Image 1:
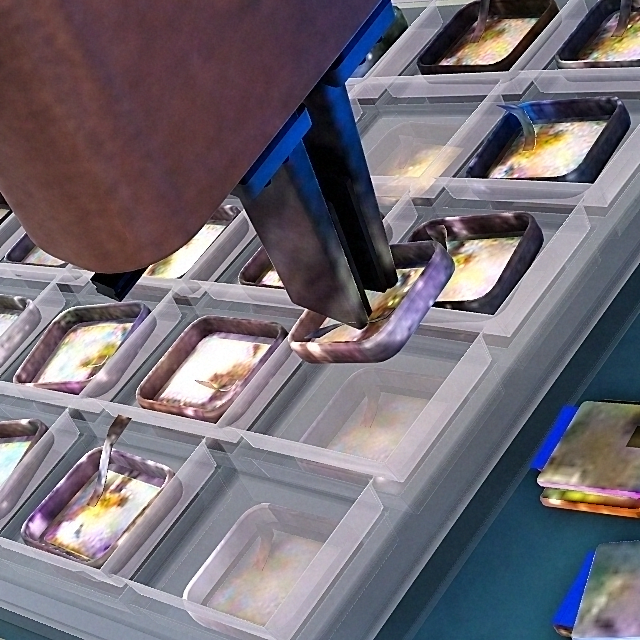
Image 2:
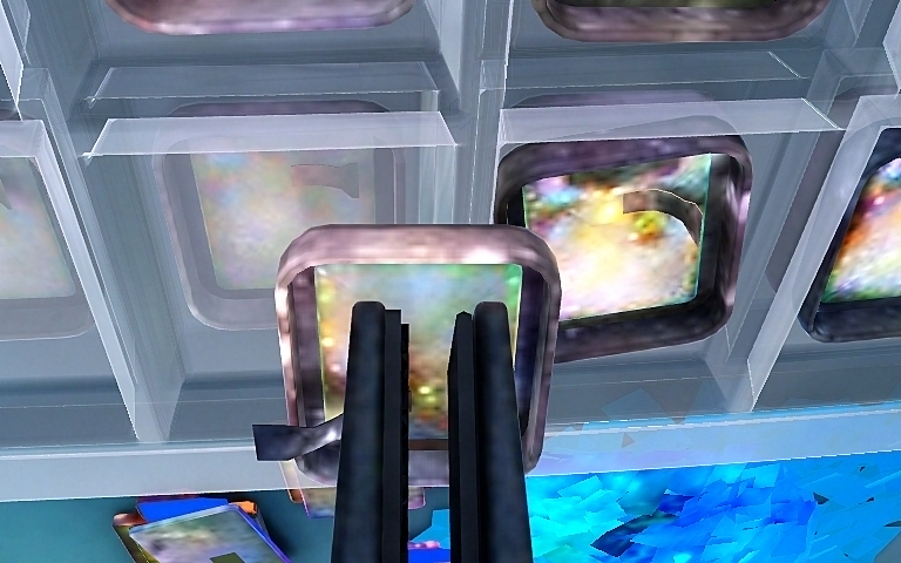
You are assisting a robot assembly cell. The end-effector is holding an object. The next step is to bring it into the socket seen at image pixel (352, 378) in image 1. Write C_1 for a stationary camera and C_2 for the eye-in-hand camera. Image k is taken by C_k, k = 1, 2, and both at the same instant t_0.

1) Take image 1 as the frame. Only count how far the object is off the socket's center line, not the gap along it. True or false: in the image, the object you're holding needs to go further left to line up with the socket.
True
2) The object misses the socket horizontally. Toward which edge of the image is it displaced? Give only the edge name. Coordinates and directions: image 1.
right
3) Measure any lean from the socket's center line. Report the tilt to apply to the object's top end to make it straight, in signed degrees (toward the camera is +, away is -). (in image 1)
+6.2°
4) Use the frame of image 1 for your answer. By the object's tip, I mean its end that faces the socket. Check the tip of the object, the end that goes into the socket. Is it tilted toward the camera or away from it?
Toward the camera
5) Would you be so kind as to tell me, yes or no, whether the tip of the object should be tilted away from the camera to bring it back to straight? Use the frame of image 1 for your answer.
Yes
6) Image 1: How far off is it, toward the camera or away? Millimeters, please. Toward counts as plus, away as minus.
-9.7 mm
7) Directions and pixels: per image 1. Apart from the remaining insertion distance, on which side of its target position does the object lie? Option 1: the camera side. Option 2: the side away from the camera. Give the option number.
2
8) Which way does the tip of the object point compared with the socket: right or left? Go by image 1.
Right
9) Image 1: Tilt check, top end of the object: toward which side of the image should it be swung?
Right
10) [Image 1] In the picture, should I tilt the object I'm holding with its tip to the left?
Yes
